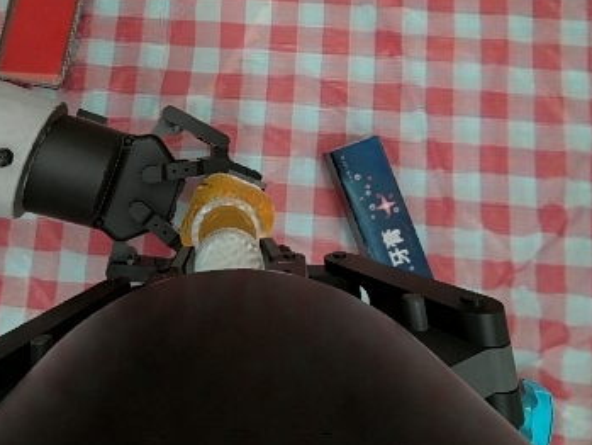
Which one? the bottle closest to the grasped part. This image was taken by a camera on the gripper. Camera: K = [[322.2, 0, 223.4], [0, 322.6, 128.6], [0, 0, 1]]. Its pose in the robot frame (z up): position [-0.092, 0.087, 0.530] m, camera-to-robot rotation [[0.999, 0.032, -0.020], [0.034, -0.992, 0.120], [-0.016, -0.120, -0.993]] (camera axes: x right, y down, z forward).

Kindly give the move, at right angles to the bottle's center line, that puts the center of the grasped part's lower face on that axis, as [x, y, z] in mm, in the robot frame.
[-1.3, 11.0, 0.0]
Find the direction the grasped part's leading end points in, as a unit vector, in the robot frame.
[-0.02, 0.08, -1.00]
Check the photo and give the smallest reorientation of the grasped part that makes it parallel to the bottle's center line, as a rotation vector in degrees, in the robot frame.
[-5, -1, 0]
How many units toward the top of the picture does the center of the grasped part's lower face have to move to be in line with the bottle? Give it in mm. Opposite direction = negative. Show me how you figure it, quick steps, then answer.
Leading end at [228, 260], bottle at [227, 238]
Gap along the axis ≈ 2.2 mm
Pushed straight on, it lands at [228, 259]
Its miss has a component of 21.2 px toward the bottom of the picture
Scale that way ≈ 1.91 px/mm
Offset = 21.2 / 1.91 = 11.1 mm
Final answer: 11.1
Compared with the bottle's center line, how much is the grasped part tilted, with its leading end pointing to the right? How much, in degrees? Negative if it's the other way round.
-1
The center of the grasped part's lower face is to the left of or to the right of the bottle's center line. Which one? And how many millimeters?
0.9 mm right
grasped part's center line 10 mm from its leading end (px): [229, 268]
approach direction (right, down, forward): [0.02, 0.12, 0.99]
